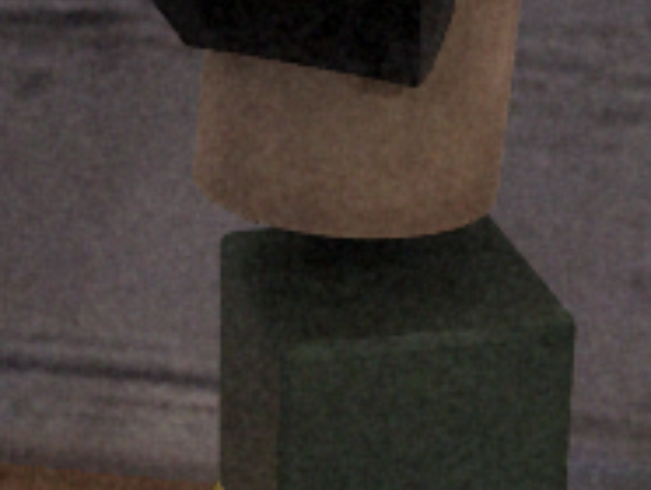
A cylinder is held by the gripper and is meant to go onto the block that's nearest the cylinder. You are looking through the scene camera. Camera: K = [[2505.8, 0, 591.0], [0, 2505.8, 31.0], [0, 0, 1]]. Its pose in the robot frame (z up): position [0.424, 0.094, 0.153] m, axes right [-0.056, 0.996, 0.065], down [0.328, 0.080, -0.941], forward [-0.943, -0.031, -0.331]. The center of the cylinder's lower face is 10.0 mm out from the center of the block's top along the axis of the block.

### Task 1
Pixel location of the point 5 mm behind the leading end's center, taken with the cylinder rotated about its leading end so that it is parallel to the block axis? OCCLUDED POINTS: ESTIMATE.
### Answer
(348, 132)
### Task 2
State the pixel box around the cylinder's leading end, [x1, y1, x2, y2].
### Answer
[193, 132, 497, 238]
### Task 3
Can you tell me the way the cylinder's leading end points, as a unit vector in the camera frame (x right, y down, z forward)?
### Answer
[-0.11, 0.96, 0.27]
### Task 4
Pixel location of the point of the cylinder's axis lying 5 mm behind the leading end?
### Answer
(350, 131)
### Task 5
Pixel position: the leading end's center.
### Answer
(346, 182)
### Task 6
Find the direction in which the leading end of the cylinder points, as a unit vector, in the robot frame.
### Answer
[0.06, -0.04, -1.00]
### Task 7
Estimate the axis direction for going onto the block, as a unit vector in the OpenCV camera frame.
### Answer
[-0.07, 0.94, 0.33]
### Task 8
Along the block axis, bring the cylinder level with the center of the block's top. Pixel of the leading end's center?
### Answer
(343, 281)
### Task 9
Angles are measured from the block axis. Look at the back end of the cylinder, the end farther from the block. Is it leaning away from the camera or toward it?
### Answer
Away
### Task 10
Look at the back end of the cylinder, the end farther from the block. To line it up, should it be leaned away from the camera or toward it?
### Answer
Toward it
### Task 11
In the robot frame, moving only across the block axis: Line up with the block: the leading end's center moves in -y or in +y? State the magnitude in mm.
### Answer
4 mm +y
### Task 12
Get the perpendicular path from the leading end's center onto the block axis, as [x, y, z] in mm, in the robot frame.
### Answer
[-3.3, 4.4, 0.0]
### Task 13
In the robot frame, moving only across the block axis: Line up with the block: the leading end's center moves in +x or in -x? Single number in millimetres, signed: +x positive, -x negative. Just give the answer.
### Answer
-3
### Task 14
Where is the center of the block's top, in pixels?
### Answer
(394, 270)
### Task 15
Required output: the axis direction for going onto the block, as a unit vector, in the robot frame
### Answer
[0.00, 0.00, -1.00]
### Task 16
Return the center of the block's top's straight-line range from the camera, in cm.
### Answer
24.0 cm
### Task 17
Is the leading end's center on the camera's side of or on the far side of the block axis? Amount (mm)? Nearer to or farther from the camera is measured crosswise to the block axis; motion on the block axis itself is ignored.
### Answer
3 mm to the camera's side
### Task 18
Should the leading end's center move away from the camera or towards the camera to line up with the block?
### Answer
Away
